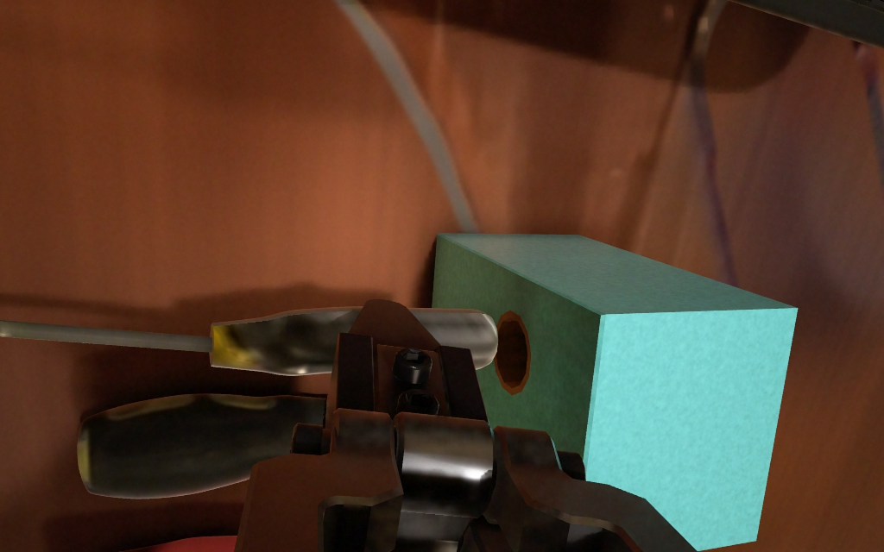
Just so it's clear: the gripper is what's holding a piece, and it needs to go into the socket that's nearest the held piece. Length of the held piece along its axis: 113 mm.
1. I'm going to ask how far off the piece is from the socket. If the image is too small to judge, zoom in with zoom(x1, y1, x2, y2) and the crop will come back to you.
zoom(260, 150, 630, 520)
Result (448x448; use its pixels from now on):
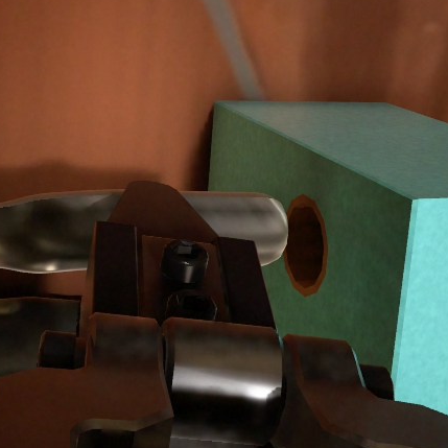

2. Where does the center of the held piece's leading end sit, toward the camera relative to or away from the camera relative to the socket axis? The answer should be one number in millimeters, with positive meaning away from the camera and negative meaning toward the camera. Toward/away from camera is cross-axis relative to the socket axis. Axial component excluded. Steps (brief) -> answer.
Leading end at (278, 229), socket at (303, 245)
Gap along the axis ≈ 7.1 mm
Pushed straight in, it lands at (314, 228)
Its miss has a component of 12.1 px toward the camera
Scale that way ≈ 2.59 px/mm
Offset = 12.1 / 2.59 = 4.7 mm
=> -4.7

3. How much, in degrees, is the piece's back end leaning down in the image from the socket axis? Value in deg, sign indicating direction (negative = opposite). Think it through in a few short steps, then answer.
Leading end at (278, 229)
30 mm back along its center line: (108, 227)
If it were straight, that would be at (107, 237)
The difference has a component of 9.5 px up in the image
At about 6.32 px/mm, that's 9.5 / 6.32 = 1.5 mm
Its back end leans asin(1.5 / 30) = 3° that way, so its leading end points down in the image
=> -3

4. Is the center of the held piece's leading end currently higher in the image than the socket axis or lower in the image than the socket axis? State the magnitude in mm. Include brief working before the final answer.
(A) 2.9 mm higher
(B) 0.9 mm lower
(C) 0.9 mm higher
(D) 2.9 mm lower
Leading end at (278, 229), socket at (303, 245)
Gap along the axis ≈ 7.1 mm
Pushed straight in, it lands at (314, 228)
Its miss has a component of 16.5 px up in the image
Scale that way ≈ 5.71 px/mm
Offset = 16.5 / 5.71 = 2.9 mm
=> A

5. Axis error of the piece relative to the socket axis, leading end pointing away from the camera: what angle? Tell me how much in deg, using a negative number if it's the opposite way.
+2

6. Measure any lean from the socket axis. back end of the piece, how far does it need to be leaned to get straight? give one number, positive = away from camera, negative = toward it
+2°
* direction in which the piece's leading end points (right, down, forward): [0.92, 0.04, 0.39]
